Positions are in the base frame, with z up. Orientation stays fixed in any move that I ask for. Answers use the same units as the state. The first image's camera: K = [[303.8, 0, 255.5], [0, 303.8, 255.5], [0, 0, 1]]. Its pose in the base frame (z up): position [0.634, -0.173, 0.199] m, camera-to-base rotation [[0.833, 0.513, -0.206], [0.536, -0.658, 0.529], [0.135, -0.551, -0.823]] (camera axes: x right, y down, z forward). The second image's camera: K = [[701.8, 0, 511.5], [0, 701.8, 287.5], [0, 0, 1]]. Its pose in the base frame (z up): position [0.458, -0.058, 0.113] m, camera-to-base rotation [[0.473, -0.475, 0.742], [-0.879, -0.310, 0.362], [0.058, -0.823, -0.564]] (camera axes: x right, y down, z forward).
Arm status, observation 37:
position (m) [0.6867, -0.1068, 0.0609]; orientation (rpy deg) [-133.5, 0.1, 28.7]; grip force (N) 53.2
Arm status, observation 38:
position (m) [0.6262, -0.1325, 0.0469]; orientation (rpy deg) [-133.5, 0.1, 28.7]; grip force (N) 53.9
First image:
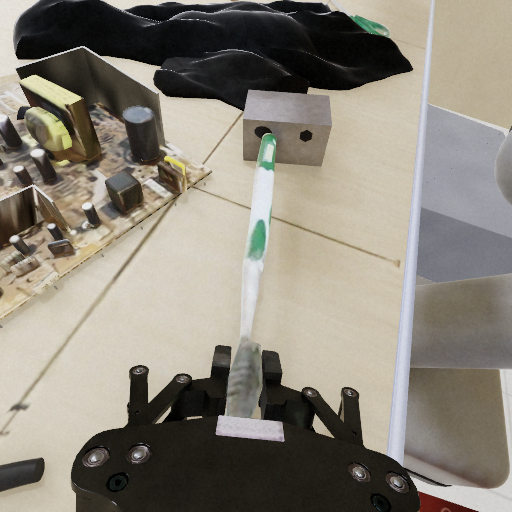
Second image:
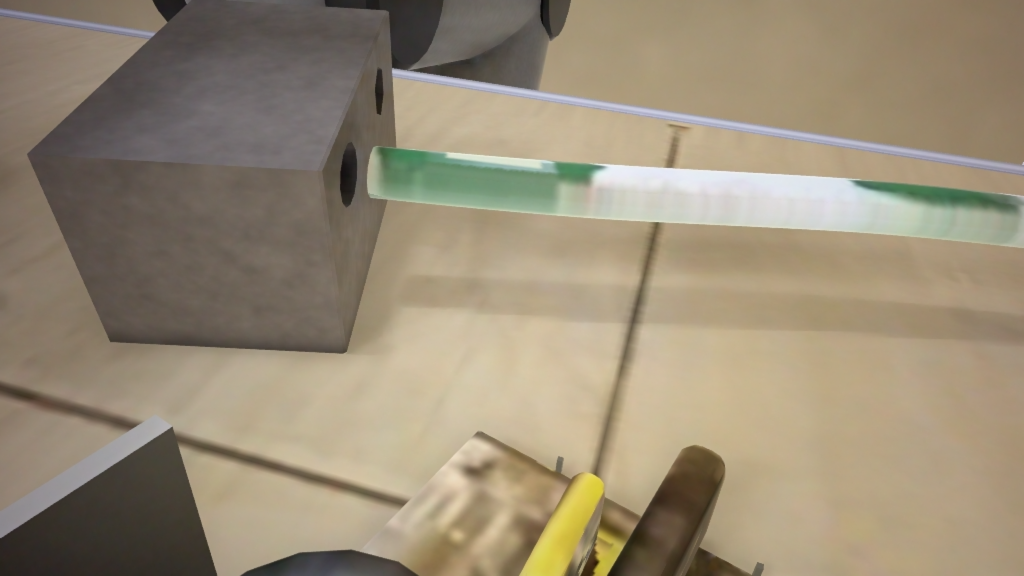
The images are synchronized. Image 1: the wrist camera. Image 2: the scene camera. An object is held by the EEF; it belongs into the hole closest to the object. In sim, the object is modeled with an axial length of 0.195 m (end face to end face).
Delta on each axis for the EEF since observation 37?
[-0.0605, -0.0257, -0.0140]
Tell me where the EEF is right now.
[0.6262, -0.1325, 0.0469]
